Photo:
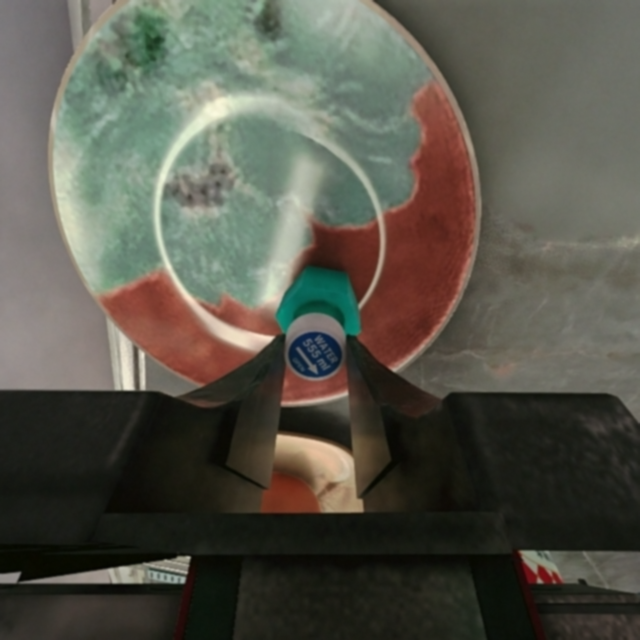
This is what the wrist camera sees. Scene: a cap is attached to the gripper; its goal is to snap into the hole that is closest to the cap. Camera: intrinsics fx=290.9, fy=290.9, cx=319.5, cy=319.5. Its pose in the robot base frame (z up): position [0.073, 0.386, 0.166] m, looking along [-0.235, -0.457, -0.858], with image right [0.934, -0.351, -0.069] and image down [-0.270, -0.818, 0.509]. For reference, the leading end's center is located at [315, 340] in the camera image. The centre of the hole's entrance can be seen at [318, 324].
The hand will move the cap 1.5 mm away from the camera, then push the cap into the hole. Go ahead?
Not yet. Tilt the cap's back end 3.1° left and 6.6° away from the camera, pivoting on its leading end. Then make that move, and push it straight in.

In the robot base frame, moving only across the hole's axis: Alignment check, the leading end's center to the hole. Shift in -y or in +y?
-y

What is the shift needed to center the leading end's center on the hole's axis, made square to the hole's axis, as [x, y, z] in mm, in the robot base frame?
[-0.7, -1.4, 0.0]

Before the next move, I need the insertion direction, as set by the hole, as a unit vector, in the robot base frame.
[0.00, 0.00, -1.00]
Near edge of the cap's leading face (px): [319, 313]
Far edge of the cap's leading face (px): [312, 365]
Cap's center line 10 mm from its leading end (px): [315, 350]
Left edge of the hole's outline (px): [290, 320]
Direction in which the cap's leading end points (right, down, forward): [0.00, -0.41, 0.91]
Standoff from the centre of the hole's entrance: 18.4 mm
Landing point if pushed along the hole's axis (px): [318, 321]
